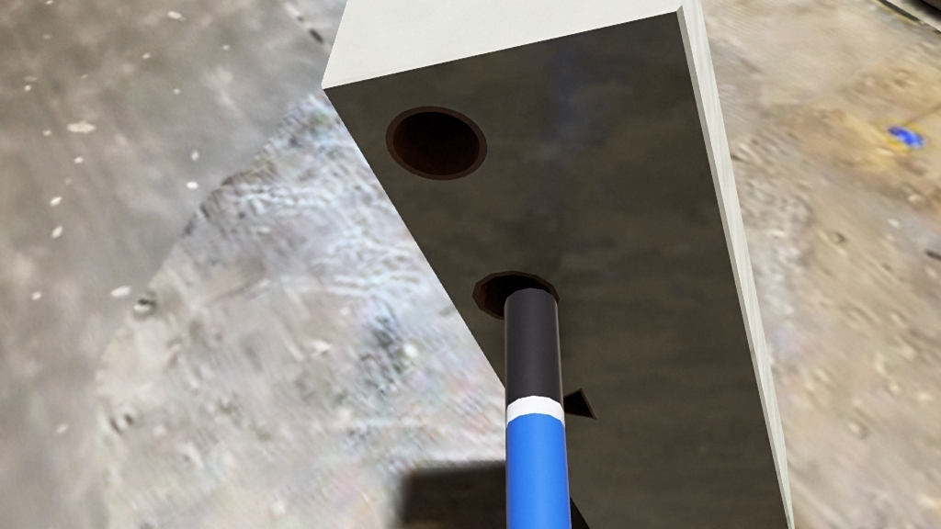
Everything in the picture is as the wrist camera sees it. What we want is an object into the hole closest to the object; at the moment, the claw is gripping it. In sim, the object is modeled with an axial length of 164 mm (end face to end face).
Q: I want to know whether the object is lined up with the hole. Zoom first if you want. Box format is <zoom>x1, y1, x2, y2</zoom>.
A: <zoom>370, 150, 710, 490</zoom>
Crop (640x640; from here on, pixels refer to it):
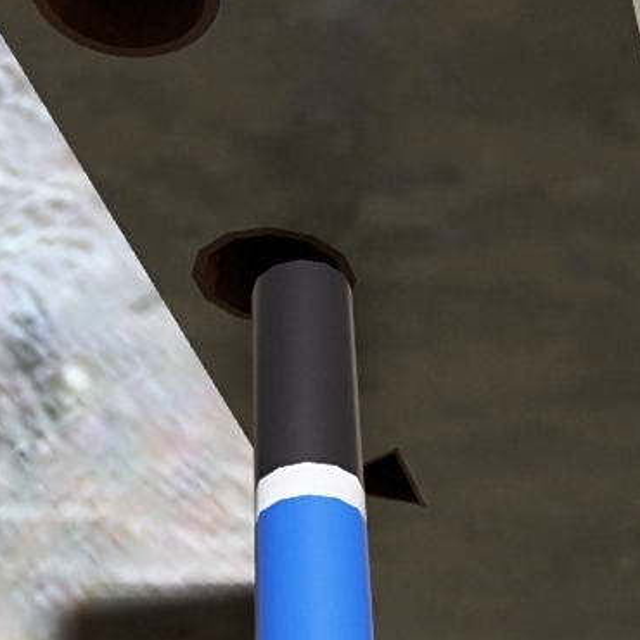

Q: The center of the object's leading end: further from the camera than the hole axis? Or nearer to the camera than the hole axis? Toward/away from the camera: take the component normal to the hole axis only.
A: nearer

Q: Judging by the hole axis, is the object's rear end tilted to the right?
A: yes

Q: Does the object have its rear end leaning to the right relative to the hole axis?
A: yes

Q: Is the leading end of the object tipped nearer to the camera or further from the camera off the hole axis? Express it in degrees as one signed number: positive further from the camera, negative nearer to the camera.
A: +6

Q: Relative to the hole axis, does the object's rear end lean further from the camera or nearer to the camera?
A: nearer

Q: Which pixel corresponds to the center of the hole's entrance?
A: (273, 277)

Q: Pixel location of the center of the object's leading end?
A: (300, 278)

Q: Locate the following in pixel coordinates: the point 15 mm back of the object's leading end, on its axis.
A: (306, 436)

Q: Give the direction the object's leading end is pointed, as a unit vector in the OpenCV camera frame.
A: [0.02, -0.72, 0.69]

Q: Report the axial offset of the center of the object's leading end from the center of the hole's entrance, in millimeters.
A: 2.8 mm

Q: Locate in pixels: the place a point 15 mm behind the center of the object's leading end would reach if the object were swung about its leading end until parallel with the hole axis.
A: (287, 446)

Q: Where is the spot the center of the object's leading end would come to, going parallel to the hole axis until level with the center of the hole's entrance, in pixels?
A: (303, 249)

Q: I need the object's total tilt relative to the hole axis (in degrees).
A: 8 deg
